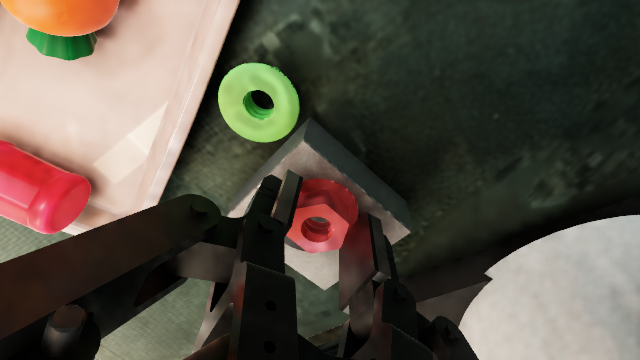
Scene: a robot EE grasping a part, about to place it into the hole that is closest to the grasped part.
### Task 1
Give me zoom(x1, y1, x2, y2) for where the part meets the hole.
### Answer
zoom(260, 110, 430, 280)
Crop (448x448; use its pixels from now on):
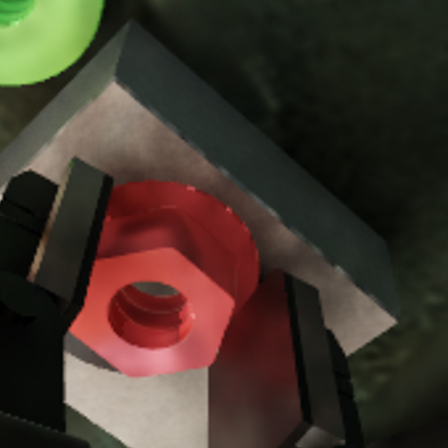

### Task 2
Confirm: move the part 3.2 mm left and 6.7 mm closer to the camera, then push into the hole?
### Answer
Not yet. That move goes the wrong way. Move the part 3.2 mm left and 6.7 mm farther from the camera. Then guide it straight in.

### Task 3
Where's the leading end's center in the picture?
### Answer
(158, 265)

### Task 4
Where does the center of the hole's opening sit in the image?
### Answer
(134, 290)

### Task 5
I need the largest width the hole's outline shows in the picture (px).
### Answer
231

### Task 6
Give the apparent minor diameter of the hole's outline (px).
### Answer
180

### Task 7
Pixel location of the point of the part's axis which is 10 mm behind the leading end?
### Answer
(152, 303)

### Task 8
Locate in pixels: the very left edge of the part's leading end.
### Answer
(58, 248)

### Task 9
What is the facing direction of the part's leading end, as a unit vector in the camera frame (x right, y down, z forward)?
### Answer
[0.09, -0.51, 0.86]

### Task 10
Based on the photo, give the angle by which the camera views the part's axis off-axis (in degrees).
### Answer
35.9

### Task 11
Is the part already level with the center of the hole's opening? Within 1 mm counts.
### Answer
Yes

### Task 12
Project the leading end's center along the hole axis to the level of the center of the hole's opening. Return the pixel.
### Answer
(158, 262)
